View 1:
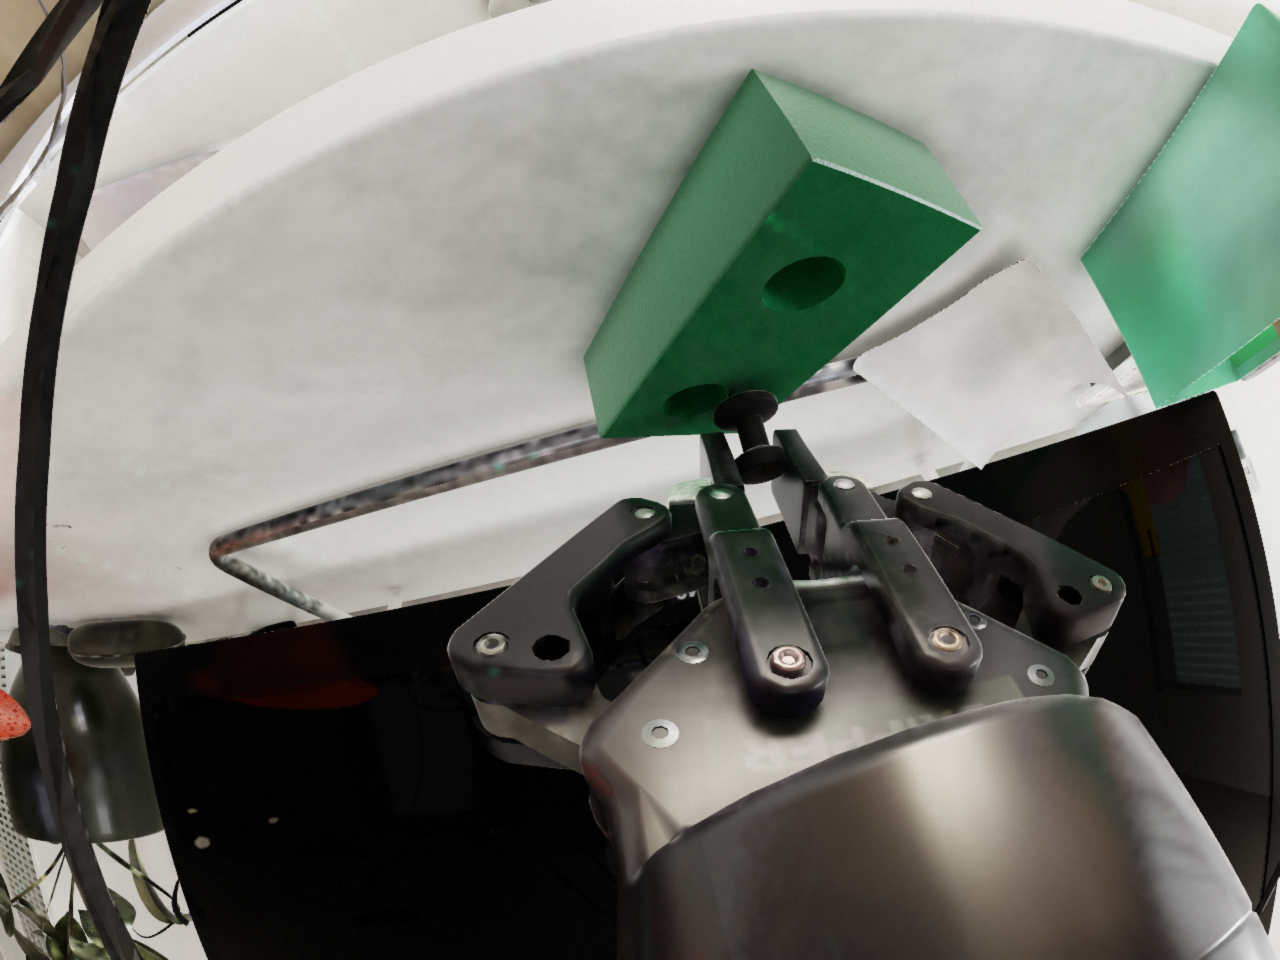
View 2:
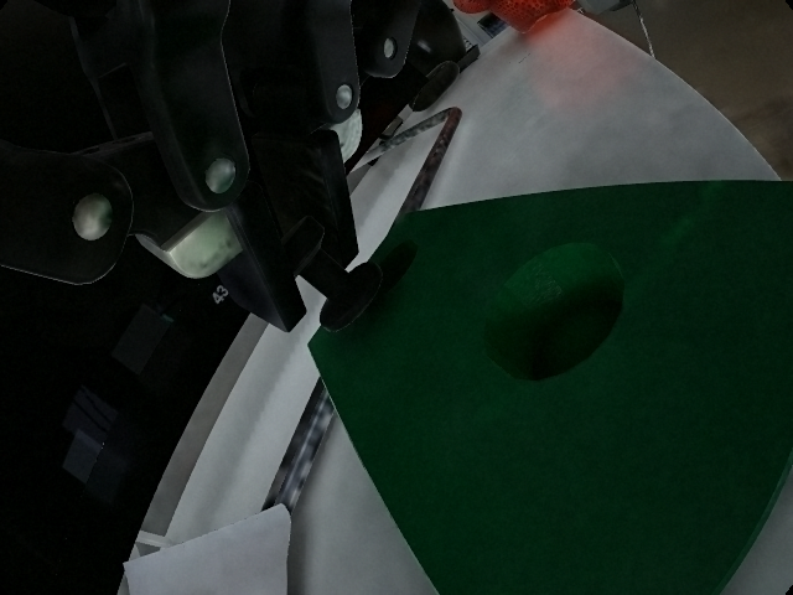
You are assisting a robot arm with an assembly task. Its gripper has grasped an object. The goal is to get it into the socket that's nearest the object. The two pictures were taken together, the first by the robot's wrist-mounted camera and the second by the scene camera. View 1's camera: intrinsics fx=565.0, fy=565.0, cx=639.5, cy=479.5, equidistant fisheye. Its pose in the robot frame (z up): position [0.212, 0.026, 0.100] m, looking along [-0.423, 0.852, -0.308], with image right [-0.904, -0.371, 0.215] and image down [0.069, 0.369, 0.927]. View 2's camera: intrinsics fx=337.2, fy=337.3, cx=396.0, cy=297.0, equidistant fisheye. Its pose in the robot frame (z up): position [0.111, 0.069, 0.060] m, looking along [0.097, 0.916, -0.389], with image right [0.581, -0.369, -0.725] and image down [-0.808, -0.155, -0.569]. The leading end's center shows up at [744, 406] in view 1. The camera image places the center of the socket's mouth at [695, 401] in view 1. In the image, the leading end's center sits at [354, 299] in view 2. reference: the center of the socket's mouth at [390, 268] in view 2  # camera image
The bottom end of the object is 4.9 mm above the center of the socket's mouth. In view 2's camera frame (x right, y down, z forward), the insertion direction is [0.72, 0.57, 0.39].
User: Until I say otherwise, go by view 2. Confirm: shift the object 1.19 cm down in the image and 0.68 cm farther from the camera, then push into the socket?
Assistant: Not yet. That move goes the wrong way. Swing the object's back end 3.6° down in the image and 2.4° farther from the camera, pivoting on its leading end. Move the object 1.19 cm up in the image and 0.68 cm farther from the camera. Then slide it straight in.
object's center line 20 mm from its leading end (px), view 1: [761, 467]
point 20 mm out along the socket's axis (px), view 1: [713, 463]
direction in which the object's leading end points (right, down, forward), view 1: [-0.18, -0.91, 0.37]
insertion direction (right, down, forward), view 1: [-0.21, -0.93, 0.31]
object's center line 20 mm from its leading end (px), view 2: [291, 246]
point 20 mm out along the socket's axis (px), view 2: [332, 221]
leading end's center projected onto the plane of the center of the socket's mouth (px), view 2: [369, 310]
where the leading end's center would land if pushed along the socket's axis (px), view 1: [739, 392]
